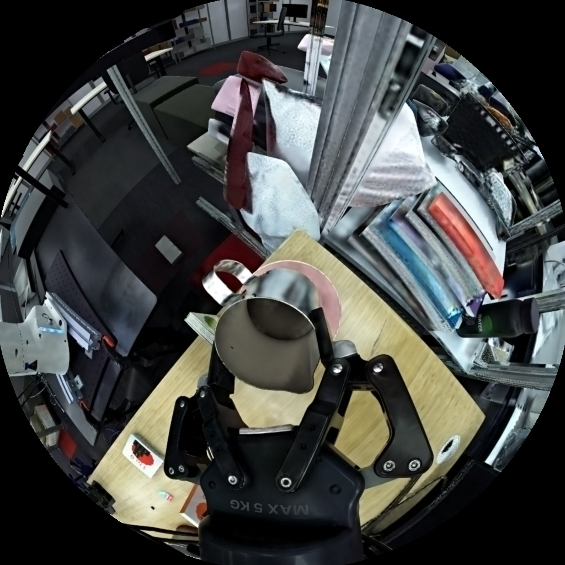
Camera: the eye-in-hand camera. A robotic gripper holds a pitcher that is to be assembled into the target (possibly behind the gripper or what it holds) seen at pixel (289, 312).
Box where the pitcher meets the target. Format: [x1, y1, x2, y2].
[170, 250, 350, 430]
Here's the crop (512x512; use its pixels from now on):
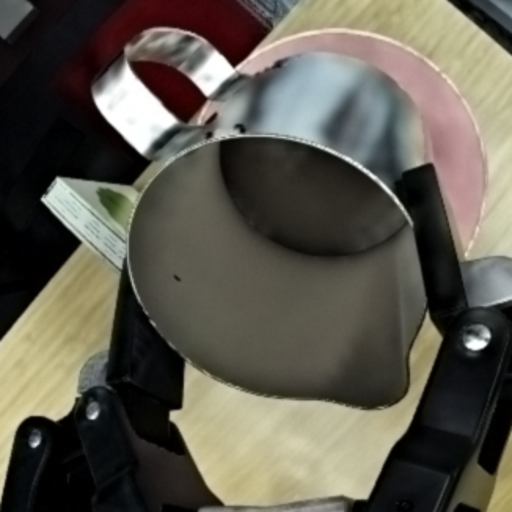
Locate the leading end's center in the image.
[322, 161]
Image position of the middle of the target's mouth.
[339, 176]
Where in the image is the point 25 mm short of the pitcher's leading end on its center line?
[311, 187]
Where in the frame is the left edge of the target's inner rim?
[189, 175]
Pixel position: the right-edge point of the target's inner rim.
[484, 174]
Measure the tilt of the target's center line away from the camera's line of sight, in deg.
4
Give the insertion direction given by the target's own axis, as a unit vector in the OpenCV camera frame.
[-0.02, 0.20, 0.98]
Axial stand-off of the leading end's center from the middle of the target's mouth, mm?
Hard to tell when looking along the axis: roughly 26 to 50 mm. A side view would help.
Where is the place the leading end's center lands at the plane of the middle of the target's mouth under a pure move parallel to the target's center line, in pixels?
[320, 166]
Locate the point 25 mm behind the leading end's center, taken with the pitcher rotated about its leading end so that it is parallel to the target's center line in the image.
[324, 154]
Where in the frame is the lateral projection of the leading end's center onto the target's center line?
[343, 172]
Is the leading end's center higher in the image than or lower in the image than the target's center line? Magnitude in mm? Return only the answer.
4.0 mm higher
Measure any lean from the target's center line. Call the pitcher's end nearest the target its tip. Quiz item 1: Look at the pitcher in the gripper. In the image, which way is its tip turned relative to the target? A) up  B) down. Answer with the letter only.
A
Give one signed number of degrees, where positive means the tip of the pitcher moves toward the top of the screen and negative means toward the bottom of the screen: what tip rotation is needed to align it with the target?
-23
